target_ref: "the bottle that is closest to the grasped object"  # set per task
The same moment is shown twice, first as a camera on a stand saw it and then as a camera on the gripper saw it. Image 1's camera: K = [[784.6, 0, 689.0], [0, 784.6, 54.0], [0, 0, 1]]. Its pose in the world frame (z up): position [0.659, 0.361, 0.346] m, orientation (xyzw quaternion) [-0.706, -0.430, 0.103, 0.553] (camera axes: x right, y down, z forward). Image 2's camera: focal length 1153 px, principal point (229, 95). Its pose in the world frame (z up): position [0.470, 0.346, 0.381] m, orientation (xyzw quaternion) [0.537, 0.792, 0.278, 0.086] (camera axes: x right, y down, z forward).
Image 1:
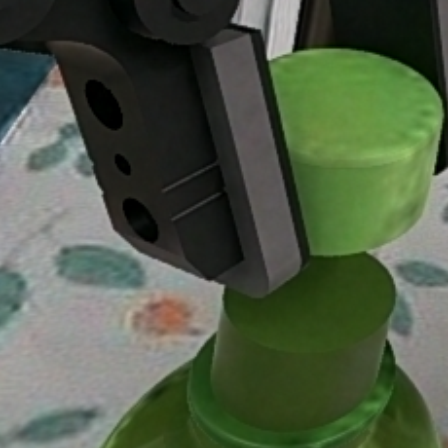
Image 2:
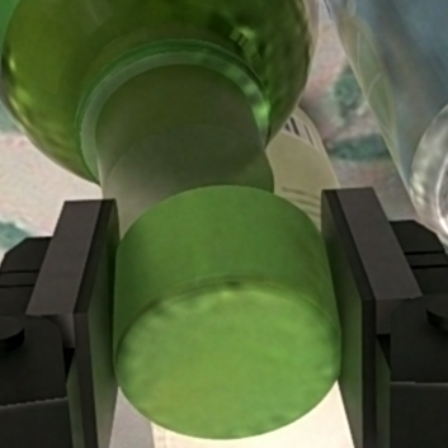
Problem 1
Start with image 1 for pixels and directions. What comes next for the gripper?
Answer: Tilt the grasped object's tail end 3° right and 5° to the far side, pivoting on its leading end. Move the grasped object 2.6 mm to the near side. Then push it straight on.
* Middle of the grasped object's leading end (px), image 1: (333, 188)
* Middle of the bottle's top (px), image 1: (313, 291)
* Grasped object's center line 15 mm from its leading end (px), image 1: (342, 113)
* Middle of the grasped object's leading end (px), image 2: (221, 268)
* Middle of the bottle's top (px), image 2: (189, 196)
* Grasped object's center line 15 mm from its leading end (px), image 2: (228, 350)
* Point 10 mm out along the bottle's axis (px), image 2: (199, 238)
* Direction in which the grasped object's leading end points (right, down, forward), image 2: [-0.07, -0.55, 0.83]
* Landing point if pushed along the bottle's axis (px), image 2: (201, 185)
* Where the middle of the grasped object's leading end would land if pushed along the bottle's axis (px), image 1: (314, 280)

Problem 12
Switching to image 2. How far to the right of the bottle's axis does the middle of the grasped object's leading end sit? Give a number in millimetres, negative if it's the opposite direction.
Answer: 2.0

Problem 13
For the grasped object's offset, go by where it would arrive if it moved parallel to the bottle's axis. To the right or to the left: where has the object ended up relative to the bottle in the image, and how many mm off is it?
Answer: To the right, 2.0 mm
